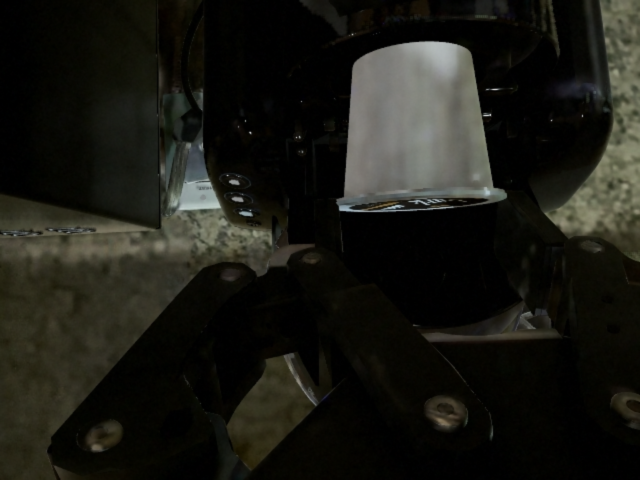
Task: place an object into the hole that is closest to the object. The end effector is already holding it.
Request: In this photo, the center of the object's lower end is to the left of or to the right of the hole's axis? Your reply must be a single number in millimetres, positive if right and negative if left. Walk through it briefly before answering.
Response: Leading end at (411, 64), hole at (417, 83)
Gap along the axis ≈ 4.3 mm
Pushed straight in, it lands at (410, 50)
Its miss has a component of 5.6 px left
Scale that way ≈ 3.06 px/mm
Offset = 5.6 / 3.06 = 1.8 mm
Answer: -1.8
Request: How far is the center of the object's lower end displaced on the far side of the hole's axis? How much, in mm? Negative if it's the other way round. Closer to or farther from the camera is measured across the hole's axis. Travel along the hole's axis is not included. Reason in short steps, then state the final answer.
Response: Leading end at (411, 64), hole at (417, 83)
Gap along the axis ≈ 4.3 mm
Pushed straight in, it lands at (410, 50)
Its miss has a component of 33.0 px to the near side
Scale that way ≈ 1.12 px/mm
Offset = 33.0 / 1.12 = 29.5 mm
Answer: -29.5
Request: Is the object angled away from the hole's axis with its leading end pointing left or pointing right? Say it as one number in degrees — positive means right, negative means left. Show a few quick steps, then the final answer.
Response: Leading end at (411, 64)
30 mm back along its center line: (415, 161)
If it were straight, that would be at (417, 160)
The difference has a component of 1.5 px left
At about 3.35 px/mm, that's 1.5 / 3.35 = 0.4 mm
Its rear end leans asin(0.4 / 30) = 1° that way, so its leading end points right
Answer: +1
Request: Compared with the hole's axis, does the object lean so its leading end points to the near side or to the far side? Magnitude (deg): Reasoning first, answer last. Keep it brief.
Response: Leading end at (411, 64)
30 mm back along its center line: (415, 161)
If it were straight, that would be at (417, 160)
The difference has a component of 1.0 px to the far side
At about 0.67 px/mm, that's 1.0 / 0.67 = 1.5 mm
Its rear end leans asin(1.5 / 30) = 3° that way, so its leading end points to the near side
Answer: Near side, 3 degrees
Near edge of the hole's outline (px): (416, 57)
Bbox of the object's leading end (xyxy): [352, 41, 471, 82]
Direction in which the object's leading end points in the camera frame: [-0.05, -1.00, 0.02]
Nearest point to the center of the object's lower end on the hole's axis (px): (418, 94)
